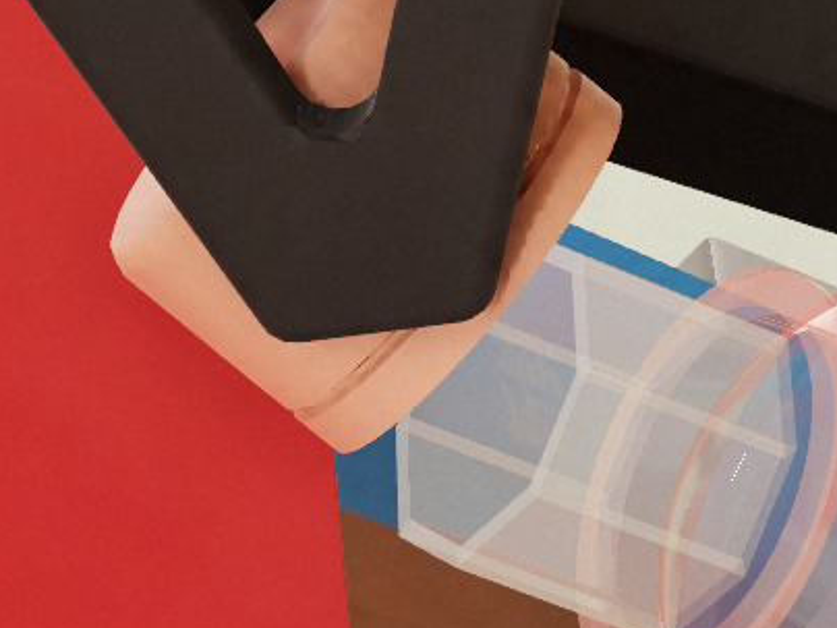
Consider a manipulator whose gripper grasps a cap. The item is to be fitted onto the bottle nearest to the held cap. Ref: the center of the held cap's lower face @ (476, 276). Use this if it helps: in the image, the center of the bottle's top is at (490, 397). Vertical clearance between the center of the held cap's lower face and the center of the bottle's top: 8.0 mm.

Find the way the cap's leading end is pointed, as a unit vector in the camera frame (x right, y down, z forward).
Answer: [0.76, 0.63, 0.17]
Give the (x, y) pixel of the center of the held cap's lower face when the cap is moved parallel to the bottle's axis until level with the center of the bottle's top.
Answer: (575, 315)
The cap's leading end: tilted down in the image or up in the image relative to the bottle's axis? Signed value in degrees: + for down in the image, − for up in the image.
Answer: 17
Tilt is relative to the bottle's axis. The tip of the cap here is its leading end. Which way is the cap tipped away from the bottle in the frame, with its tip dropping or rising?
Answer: dropping
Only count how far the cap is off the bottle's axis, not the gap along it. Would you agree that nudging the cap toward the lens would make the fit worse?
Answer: Yes
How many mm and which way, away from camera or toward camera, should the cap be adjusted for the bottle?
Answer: 7.0 mm away from the camera.
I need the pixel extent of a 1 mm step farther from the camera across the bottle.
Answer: 6.9
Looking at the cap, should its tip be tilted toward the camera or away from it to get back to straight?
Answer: away
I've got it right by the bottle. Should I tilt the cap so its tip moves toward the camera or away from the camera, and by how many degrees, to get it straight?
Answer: Tip away from the camera, 16°
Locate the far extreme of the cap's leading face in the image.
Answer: (425, 276)
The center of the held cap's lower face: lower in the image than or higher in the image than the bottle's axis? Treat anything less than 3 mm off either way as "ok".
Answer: Higher
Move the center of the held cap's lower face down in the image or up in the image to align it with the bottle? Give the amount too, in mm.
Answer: Down, 7.3 mm
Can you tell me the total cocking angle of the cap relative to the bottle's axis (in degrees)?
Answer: 23 degrees
